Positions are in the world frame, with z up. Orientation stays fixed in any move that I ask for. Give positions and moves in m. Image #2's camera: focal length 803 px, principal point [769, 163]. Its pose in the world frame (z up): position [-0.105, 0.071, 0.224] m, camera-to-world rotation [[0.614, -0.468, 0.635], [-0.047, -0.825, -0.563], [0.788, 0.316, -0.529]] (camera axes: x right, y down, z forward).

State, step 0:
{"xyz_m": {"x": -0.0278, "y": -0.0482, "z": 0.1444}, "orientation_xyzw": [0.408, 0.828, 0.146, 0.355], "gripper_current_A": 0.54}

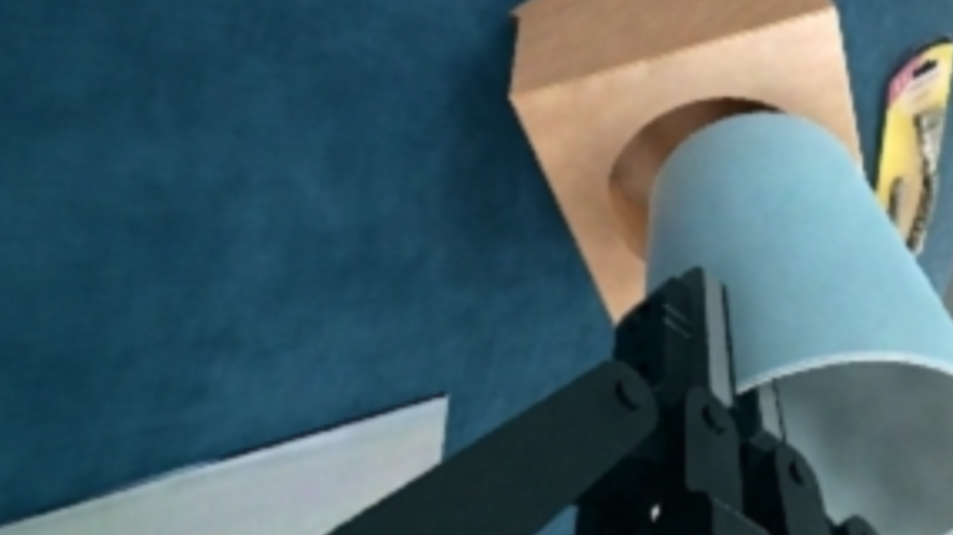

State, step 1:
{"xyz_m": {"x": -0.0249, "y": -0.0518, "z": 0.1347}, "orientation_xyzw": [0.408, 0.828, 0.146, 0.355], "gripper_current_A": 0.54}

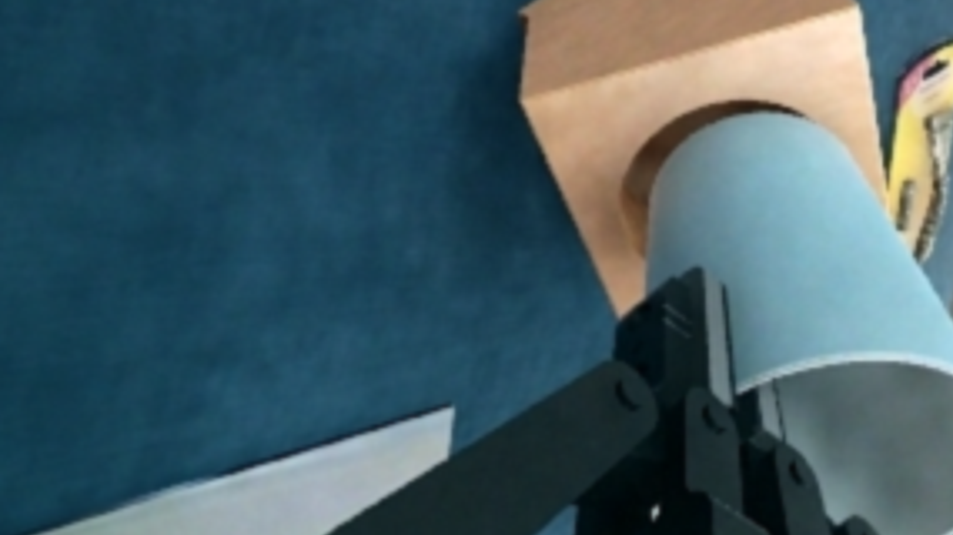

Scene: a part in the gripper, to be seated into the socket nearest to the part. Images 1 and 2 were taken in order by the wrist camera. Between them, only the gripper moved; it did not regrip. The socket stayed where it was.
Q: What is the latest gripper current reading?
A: 0.54 A
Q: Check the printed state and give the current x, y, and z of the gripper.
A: {"x": -0.0249, "y": -0.0518, "z": 0.1347}
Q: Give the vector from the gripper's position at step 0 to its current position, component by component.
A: {"x": 0.0029, "y": -0.0036, "z": -0.0097}
